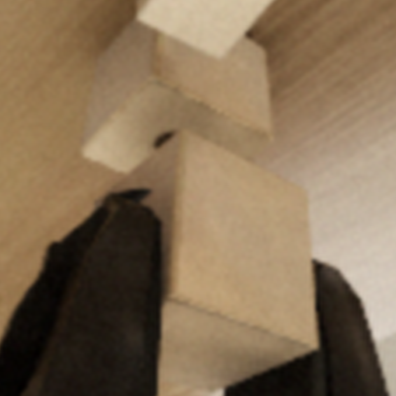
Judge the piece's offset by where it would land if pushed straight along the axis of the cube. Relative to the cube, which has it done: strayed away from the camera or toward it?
toward

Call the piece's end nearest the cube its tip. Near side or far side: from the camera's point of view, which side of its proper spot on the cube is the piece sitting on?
Near side

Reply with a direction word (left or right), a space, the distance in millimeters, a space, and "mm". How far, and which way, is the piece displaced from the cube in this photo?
right 5 mm

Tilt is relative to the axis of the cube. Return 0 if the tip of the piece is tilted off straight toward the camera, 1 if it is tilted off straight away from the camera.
0

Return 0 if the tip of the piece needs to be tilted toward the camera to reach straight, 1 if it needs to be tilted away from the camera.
1
